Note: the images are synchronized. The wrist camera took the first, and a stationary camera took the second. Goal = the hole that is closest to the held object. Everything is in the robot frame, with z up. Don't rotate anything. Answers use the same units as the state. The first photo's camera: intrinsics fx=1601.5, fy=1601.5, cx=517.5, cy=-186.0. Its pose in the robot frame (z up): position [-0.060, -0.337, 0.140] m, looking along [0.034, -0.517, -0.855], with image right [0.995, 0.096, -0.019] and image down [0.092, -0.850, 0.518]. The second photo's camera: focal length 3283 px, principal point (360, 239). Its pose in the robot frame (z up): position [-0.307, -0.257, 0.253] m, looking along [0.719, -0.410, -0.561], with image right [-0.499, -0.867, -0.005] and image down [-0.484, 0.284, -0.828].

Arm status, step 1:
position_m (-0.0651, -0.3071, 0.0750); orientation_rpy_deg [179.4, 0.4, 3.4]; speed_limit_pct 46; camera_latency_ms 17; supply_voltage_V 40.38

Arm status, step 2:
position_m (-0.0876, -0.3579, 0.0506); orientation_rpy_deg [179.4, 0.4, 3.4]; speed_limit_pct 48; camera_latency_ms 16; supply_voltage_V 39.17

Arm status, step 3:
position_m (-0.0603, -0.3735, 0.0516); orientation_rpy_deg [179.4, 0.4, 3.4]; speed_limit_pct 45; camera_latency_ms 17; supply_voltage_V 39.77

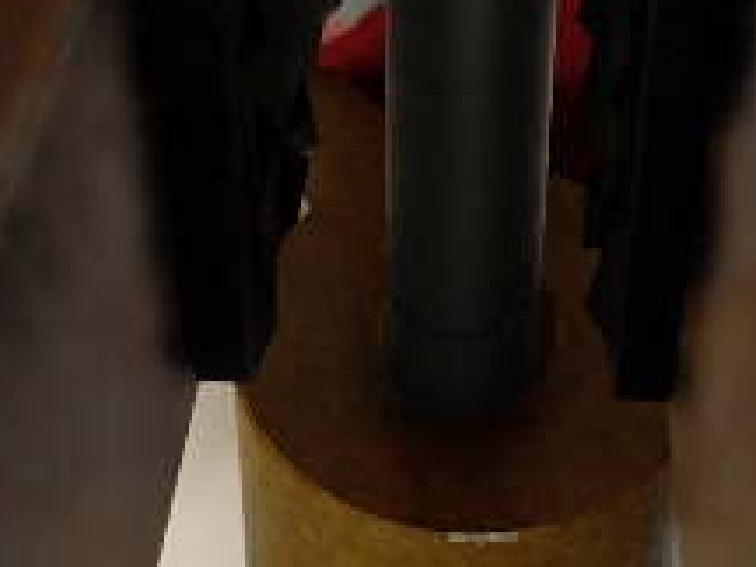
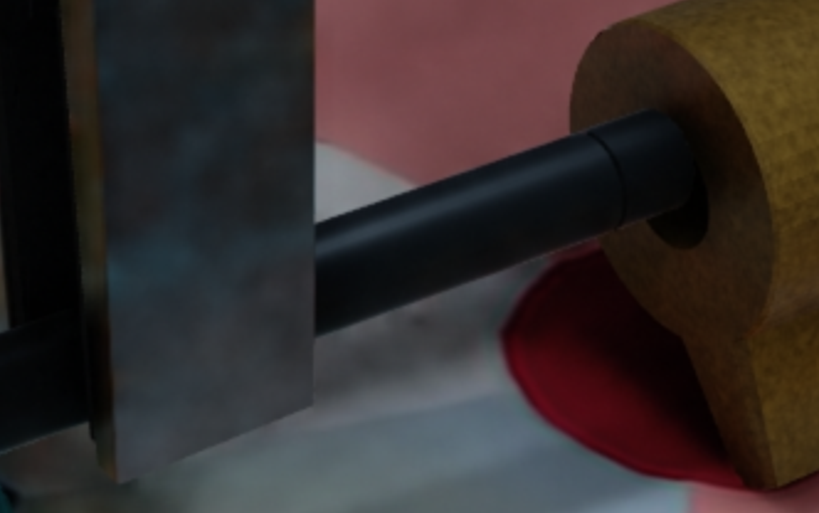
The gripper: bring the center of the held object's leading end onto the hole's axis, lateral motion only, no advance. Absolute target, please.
(-0.0597, -0.3735, 0.0470)
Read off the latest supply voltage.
39.77 V
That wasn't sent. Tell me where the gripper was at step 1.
(-0.0651, -0.3071, 0.0750)
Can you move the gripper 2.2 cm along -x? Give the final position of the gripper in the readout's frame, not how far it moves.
(-0.0823, -0.3735, 0.0516)
